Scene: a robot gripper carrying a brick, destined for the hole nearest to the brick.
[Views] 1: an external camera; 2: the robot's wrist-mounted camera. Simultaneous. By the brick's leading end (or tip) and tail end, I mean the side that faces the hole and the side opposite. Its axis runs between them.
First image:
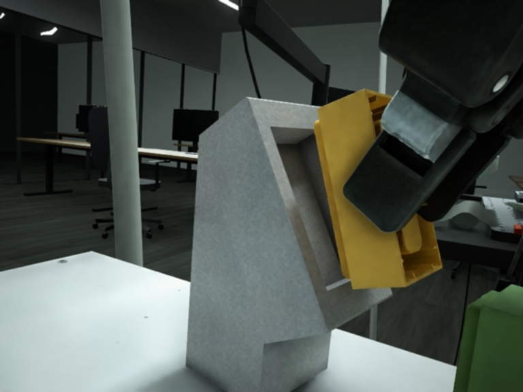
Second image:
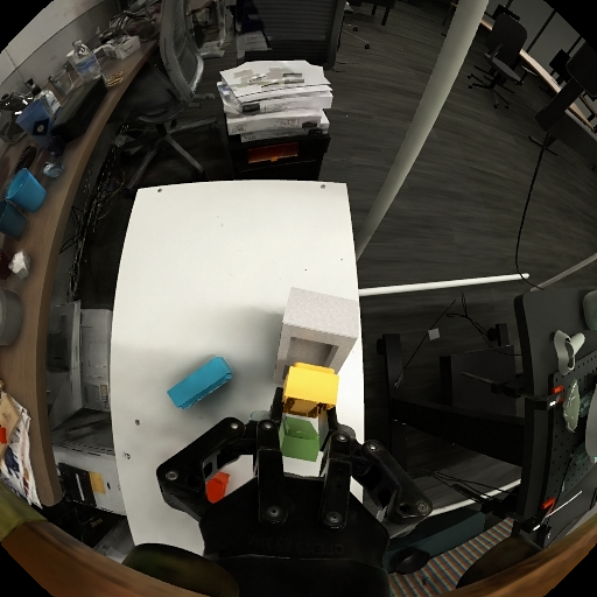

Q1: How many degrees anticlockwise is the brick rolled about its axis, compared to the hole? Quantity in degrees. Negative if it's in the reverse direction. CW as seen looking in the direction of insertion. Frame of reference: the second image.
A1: -1
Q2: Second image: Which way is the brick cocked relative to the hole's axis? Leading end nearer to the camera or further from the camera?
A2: Nearer
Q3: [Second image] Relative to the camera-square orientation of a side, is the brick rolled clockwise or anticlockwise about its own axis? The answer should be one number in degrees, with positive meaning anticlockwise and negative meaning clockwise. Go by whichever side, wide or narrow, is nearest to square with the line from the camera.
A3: -7
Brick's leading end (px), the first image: (346, 196)
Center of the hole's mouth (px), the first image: (322, 201)
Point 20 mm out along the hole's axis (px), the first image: (364, 182)
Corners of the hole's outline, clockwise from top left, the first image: (269, 126), (319, 129), (372, 271), (327, 291)
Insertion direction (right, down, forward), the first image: [-0.66, 0.35, 0.67]
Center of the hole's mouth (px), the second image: (307, 365)
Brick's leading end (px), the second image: (307, 378)
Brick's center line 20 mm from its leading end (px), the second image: (303, 404)
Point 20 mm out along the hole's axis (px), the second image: (303, 389)
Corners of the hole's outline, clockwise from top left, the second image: (291, 336), (339, 346), (319, 386), (281, 379)
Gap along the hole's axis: 9.6 mm
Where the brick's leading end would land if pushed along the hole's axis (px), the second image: (309, 366)
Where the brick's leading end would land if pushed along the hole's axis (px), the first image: (327, 205)
